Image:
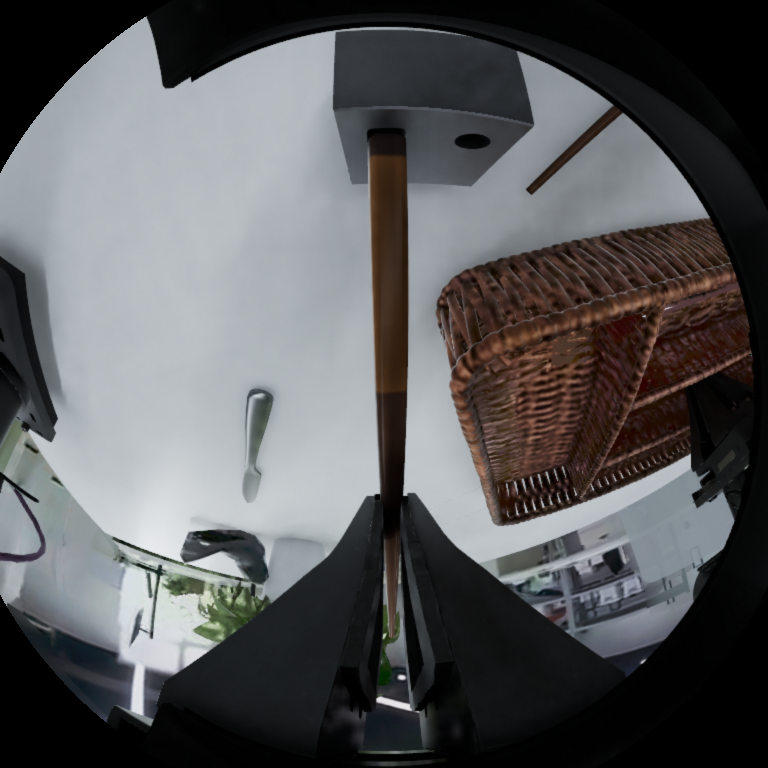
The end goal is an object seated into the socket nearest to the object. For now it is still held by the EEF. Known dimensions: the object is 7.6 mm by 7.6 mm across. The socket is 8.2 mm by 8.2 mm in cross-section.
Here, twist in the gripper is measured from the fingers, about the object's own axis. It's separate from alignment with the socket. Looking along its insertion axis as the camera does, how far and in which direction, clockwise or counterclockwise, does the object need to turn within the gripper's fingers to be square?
It needs to turn 6° counterclockwise in the fingers.

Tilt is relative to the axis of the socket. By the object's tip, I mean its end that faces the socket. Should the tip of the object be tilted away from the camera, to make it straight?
Yes

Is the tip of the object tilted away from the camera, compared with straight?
No

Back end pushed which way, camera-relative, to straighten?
Toward the camera.

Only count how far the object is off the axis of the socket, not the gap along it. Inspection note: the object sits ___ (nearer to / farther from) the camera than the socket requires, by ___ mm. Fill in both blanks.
Nearer to, 2.3 mm

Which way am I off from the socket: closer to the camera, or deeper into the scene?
Closer to the camera.

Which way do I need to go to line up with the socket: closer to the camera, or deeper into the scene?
Deeper into the scene.
